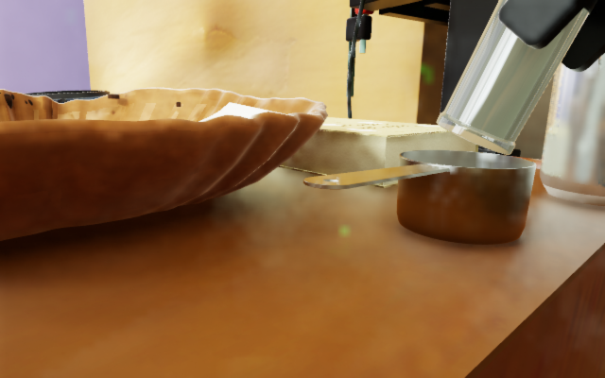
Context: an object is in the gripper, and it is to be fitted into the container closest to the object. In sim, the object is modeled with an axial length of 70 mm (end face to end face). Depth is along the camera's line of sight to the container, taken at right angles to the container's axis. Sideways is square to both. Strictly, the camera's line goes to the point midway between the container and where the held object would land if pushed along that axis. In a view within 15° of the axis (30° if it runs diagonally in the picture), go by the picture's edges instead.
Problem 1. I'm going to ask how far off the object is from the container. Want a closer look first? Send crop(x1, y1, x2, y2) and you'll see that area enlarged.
crop(350, 0, 590, 240)
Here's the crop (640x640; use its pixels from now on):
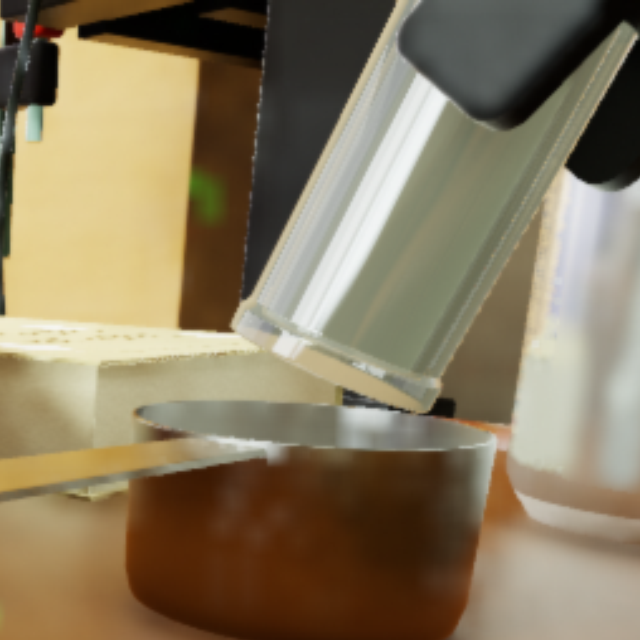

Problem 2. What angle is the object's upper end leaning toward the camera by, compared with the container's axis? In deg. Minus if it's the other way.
2

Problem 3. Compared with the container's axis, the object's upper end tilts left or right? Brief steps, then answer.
Bottom at [326, 367]
30 mm back along its center line: [424, 185]
If it were straight, that would be at [348, 172]
The difference has a component of 77.0 px right
At about 7.16 px/mm, that's 77.0 / 7.16 = 10.8 mm
Its upper end leans asin(10.8 / 30) = 21° that way, so its bottom points left
Final answer: Right
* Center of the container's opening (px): [304, 421]
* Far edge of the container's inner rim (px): [307, 403]
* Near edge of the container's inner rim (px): [300, 445]
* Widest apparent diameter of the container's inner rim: 355 px
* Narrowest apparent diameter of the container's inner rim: 42 px
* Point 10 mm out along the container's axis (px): [311, 359]
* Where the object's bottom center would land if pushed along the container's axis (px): [320, 420]
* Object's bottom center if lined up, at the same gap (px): [310, 367]
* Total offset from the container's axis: 3.6 mm
